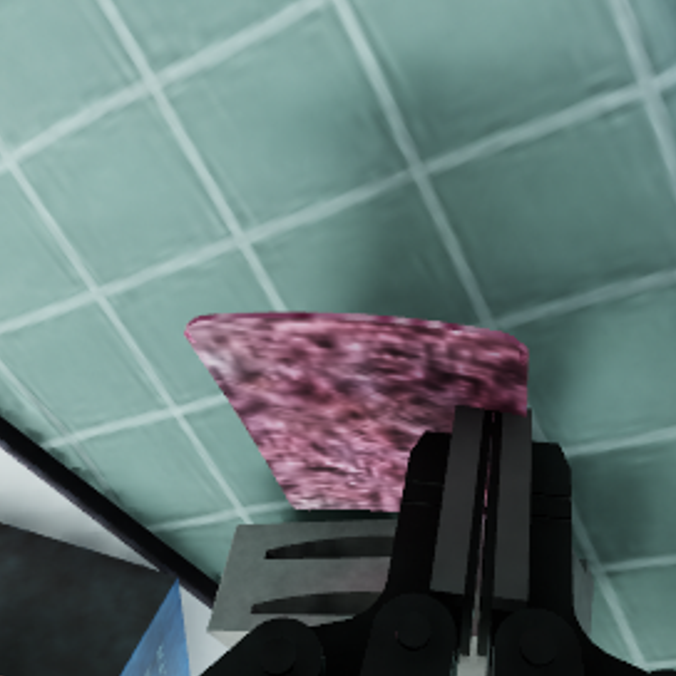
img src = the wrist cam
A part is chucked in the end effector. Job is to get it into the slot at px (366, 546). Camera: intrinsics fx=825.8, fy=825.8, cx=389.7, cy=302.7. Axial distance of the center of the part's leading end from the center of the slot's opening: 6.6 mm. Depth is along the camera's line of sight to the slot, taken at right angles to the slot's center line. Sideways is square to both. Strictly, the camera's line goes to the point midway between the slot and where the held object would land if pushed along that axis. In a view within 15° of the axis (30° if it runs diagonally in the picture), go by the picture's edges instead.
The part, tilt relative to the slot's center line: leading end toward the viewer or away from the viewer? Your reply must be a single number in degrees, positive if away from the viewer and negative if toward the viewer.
+16
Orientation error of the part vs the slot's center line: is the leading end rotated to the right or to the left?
Left
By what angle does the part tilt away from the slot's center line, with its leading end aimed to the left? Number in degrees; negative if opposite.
+6
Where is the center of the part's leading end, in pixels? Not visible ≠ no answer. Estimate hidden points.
(406, 514)
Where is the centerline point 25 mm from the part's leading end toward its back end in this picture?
(394, 474)
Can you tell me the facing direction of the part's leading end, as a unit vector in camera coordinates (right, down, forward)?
[0.12, 0.56, 0.82]
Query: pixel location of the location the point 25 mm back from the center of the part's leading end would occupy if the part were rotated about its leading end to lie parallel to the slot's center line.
(366, 461)
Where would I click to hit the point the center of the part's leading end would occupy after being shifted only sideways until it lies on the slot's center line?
(356, 534)
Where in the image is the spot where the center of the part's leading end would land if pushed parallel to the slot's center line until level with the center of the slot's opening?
(416, 527)
